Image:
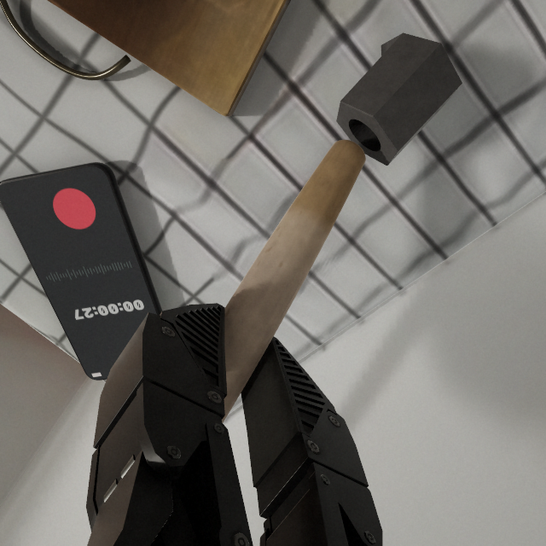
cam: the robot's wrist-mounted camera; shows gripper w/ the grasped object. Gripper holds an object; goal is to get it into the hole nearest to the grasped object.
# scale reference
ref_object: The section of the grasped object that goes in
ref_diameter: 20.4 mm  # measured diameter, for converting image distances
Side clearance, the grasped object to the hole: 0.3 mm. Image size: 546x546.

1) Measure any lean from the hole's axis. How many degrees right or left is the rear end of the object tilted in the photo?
11° right.
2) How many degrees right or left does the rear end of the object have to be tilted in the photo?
11° left.
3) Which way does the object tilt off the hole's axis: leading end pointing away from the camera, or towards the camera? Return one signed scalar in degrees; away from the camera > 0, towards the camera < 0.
+12
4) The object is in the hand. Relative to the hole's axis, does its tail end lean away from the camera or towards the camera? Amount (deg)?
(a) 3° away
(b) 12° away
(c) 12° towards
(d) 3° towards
c
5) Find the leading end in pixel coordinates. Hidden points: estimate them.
(351, 148)
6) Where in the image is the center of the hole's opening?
(364, 135)
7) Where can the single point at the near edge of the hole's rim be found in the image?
(370, 129)
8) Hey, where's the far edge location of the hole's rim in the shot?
(359, 141)
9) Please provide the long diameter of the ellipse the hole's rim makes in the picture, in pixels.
42 px
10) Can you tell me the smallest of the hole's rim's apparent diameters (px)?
17 px
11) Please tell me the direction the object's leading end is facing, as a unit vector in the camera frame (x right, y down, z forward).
[0.51, -0.85, 0.15]
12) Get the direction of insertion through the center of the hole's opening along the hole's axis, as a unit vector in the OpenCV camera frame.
[0.68, -0.73, -0.05]
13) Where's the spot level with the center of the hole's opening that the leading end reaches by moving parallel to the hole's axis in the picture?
(364, 135)
